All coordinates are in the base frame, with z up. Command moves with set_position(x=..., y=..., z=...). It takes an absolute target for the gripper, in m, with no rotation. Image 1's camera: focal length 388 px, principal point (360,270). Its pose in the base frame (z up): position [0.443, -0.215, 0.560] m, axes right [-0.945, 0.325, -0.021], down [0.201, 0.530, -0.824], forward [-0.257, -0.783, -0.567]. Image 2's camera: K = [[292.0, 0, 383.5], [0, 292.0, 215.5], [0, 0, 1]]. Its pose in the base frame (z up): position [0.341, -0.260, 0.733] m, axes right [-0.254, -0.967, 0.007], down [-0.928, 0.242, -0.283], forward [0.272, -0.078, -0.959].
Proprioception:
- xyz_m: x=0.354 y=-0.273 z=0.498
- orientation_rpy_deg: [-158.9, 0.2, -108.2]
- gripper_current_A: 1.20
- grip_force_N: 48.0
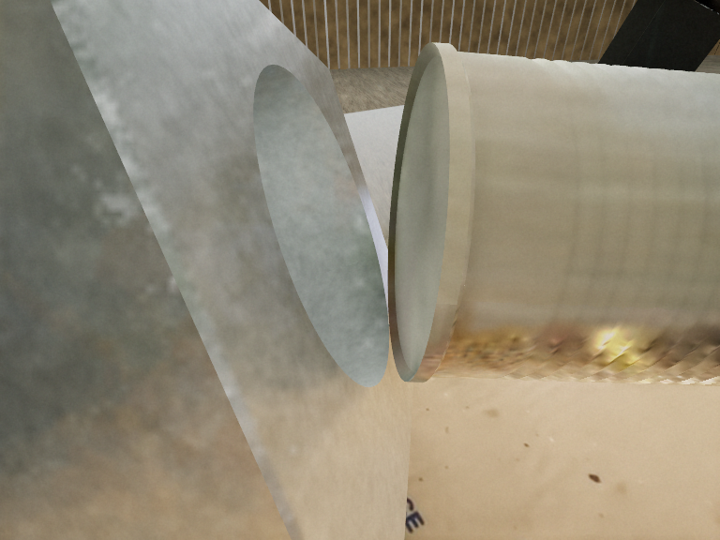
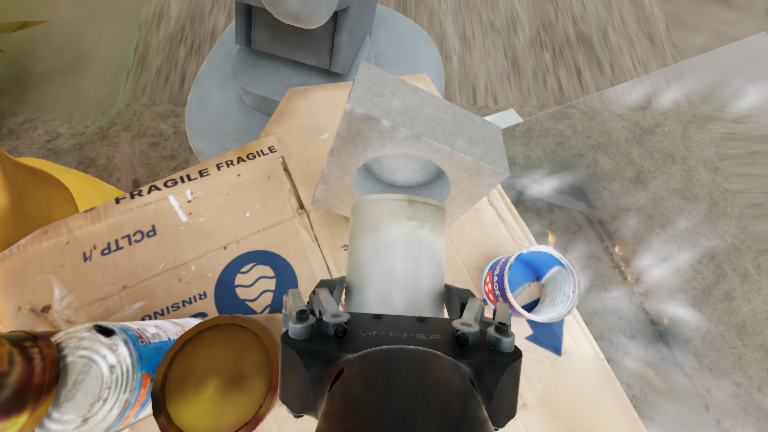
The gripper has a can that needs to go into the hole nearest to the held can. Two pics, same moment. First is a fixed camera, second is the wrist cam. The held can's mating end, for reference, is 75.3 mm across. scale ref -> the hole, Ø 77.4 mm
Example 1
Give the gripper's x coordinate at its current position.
0.354
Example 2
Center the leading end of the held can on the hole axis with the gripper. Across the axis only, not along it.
set_position(x=0.355, y=-0.274, z=0.501)
